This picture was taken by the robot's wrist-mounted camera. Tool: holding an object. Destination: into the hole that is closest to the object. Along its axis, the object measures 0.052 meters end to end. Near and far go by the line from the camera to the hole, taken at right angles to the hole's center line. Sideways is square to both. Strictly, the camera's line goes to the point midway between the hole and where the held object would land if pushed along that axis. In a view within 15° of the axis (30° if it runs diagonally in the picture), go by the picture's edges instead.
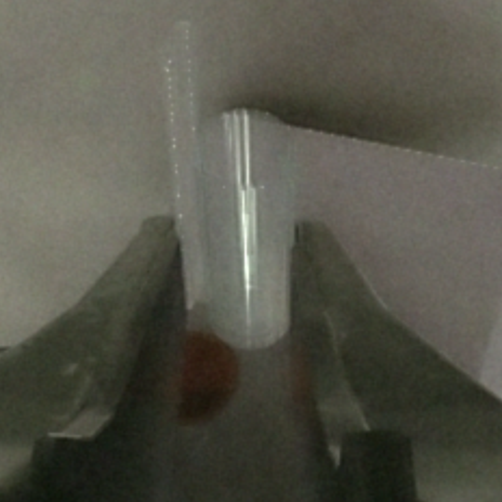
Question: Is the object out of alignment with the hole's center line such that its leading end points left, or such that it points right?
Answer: left
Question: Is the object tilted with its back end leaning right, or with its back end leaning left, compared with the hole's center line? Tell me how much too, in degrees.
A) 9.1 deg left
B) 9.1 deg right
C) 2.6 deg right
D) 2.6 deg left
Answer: B
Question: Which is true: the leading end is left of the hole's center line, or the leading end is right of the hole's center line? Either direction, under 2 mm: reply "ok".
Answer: right
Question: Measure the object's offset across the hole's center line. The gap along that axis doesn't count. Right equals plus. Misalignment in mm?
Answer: 11.9 mm
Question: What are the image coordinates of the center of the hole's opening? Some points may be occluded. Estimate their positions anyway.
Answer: [177, 373]
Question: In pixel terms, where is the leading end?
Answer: [239, 308]
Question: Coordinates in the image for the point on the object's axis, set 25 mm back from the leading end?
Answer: [234, 201]
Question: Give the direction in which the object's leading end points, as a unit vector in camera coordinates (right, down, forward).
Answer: [0.04, 0.68, 0.73]
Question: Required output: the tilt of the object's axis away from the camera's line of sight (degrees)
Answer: 31.4 deg
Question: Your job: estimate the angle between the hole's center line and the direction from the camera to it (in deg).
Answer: 30.8 deg
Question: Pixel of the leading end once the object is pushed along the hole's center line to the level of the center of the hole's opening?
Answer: [251, 340]
